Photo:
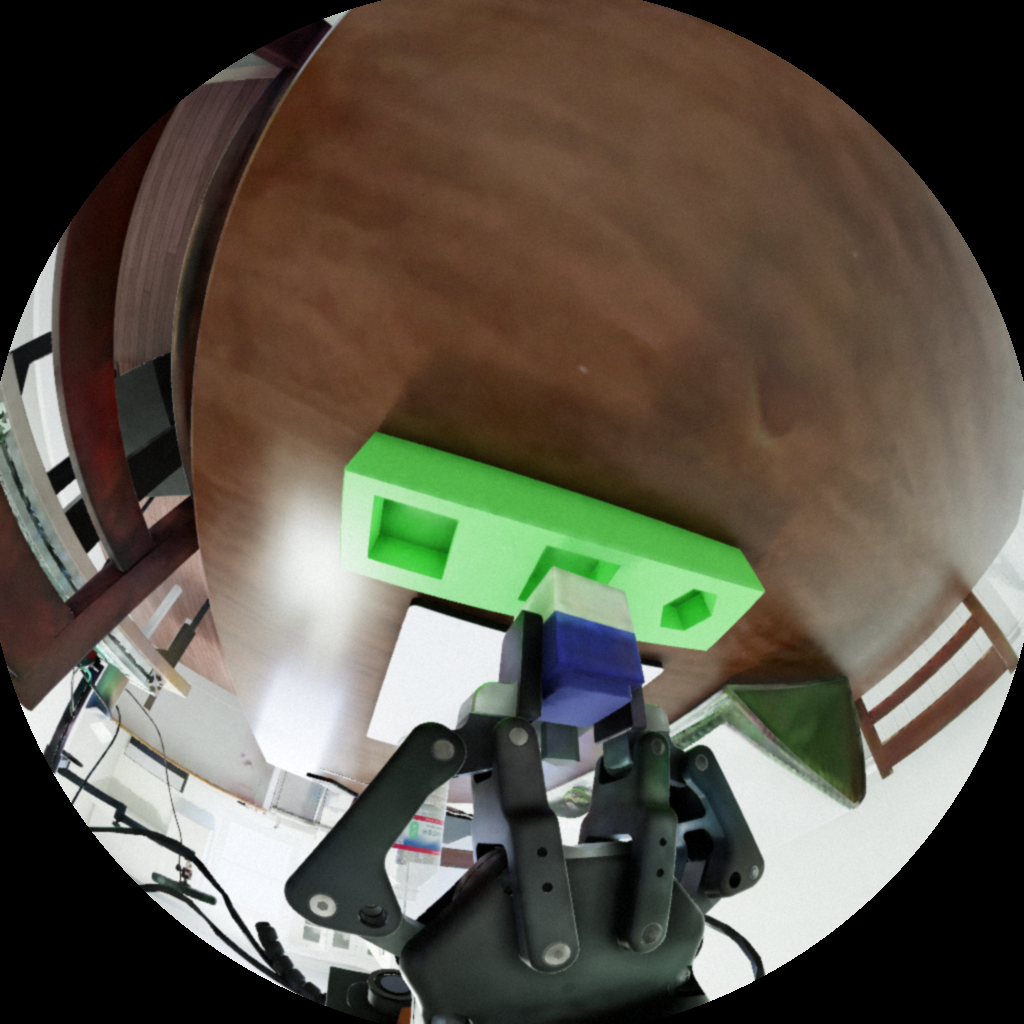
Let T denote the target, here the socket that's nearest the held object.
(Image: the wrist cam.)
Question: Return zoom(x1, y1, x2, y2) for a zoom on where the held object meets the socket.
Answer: zoom(440, 400, 770, 730)
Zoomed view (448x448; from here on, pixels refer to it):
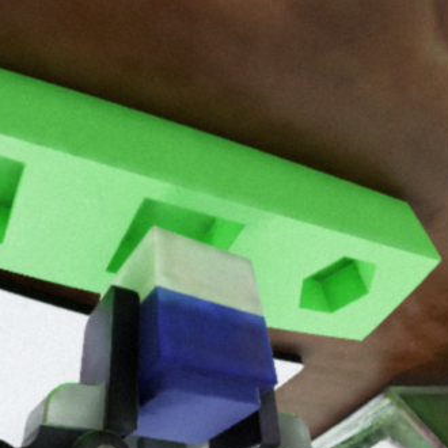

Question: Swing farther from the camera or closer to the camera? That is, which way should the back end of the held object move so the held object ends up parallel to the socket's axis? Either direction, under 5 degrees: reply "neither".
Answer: neither

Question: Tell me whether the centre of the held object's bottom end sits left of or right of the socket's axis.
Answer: Left

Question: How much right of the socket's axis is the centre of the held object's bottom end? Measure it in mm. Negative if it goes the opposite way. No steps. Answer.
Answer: -0.7
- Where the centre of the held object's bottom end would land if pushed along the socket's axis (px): x=169, y=231
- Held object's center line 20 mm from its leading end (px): x=179, y=336
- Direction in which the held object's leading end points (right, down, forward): [0.04, -0.58, 0.81]
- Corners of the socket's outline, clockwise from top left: x=144, y=196, x=246, y=224, x=197, y=292, x=105, y=271

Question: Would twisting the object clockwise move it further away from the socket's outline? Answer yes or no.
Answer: Yes
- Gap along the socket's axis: 19.2 mm
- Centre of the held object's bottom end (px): x=174, y=277

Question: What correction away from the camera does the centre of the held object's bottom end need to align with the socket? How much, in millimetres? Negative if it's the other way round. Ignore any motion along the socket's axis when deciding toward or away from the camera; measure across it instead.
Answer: 8.5

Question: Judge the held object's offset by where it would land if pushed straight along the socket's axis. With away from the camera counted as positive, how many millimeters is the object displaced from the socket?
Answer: -8.5 mm
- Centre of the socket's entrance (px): x=173, y=249
